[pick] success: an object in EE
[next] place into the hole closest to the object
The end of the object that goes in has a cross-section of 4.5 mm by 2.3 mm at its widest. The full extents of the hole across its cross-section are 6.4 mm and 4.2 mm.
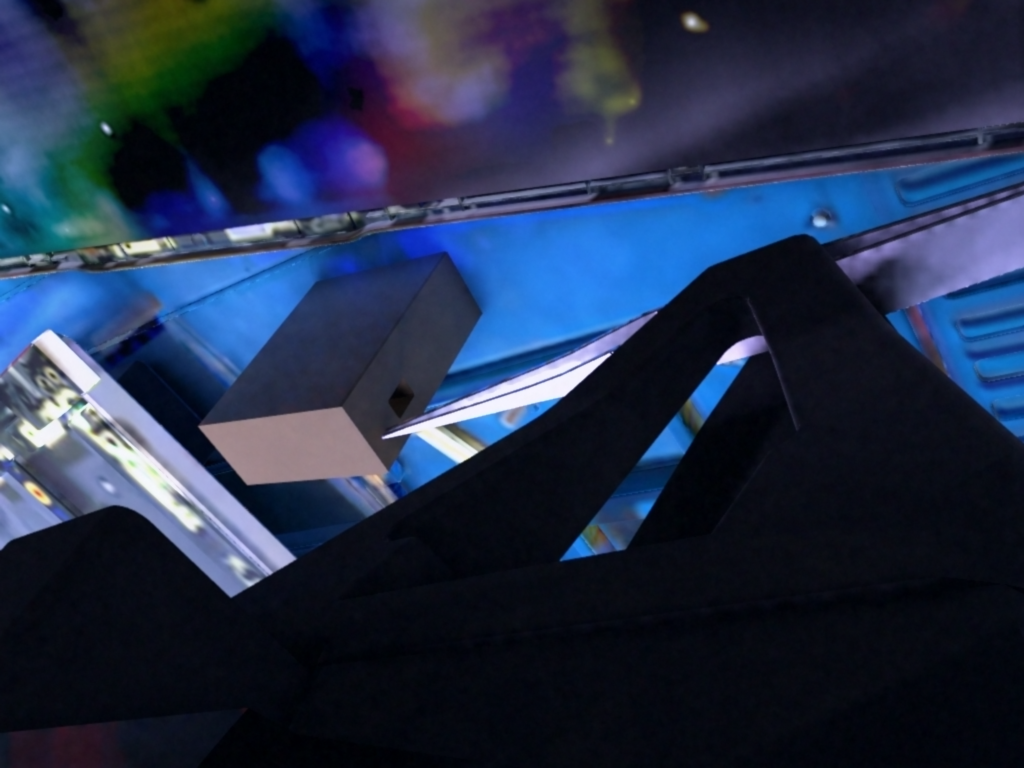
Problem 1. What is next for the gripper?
Swing the object's tail end 9° toward the bottom of the picture and 3° further from the camera, pivoting on its leading end. Shift the object 5.6 mm toward the top of the picture and 5.8 mm further from the camera. Then slide it straight in.
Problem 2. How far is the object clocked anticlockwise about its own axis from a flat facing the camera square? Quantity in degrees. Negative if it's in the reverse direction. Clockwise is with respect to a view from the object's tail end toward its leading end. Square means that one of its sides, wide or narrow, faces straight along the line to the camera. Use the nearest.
+30
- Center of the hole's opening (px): (401, 398)
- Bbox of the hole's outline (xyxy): [387, 376, 415, 419]
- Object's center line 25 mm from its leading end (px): (500, 395)
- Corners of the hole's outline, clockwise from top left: (403, 376), (415, 394), (399, 419), (387, 401)
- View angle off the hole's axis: 51°
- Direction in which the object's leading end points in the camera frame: [-0.78, 0.26, 0.57]
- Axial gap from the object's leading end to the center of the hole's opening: 0.4 mm
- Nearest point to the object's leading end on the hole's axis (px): (403, 397)
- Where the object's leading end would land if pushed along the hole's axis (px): (383, 433)
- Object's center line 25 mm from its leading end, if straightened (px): (510, 419)
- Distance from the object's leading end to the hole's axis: 8.1 mm
